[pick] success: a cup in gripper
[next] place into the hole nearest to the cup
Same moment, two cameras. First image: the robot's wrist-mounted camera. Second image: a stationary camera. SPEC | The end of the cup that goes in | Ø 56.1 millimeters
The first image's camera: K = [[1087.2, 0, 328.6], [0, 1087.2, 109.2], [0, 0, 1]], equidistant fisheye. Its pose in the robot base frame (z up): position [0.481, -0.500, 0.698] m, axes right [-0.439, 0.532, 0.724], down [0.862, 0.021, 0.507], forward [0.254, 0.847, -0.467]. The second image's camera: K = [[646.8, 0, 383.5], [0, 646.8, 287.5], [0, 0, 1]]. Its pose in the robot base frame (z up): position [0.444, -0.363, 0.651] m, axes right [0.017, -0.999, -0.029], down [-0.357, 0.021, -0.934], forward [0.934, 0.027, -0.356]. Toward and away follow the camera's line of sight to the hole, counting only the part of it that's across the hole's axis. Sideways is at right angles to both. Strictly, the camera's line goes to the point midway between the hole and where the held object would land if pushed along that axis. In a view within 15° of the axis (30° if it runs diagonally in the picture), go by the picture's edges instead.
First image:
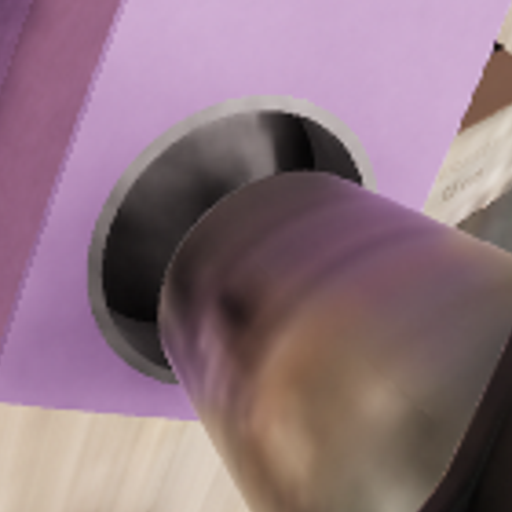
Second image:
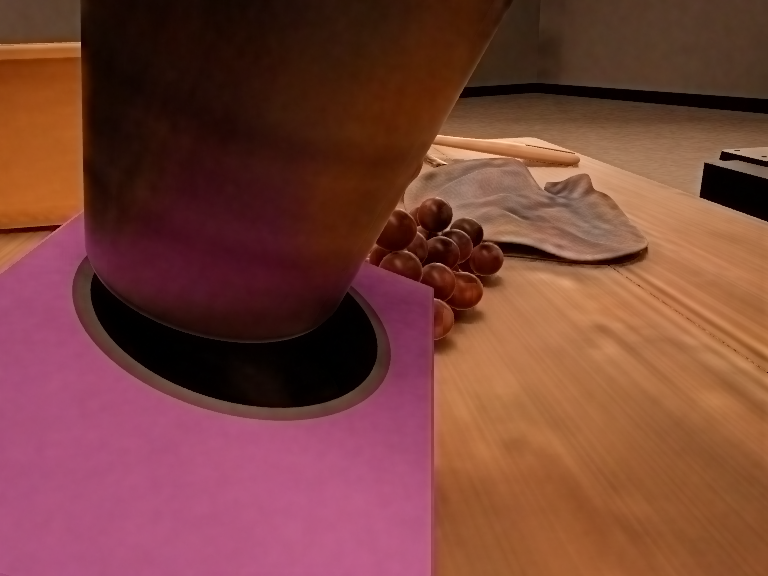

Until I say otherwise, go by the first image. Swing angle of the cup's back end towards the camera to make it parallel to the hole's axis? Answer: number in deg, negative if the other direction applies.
1
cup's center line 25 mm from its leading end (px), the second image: [248, 159]
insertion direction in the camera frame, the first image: [-0.51, -0.34, 0.79]
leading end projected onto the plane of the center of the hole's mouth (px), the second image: [215, 282]
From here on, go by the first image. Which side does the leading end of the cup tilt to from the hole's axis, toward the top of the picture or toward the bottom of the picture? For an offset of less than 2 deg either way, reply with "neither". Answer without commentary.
neither
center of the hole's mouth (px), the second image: [244, 307]
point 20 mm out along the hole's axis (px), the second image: [272, 222]
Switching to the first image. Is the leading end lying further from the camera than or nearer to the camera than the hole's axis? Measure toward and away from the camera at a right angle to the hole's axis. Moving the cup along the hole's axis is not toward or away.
further
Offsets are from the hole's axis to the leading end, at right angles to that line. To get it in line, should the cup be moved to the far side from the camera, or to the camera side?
To the camera side, 9.3 mm.
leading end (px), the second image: [219, 269]
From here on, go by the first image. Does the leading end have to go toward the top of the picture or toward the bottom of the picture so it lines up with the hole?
up
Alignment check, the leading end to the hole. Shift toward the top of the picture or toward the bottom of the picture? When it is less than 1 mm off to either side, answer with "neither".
neither
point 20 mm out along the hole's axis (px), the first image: [290, 298]
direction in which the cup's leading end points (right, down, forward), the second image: [-0.34, 0.81, 0.47]
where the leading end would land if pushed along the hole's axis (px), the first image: [264, 277]
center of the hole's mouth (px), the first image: [241, 249]
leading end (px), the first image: [271, 284]
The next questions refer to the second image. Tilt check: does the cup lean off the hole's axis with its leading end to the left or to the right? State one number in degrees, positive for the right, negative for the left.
1
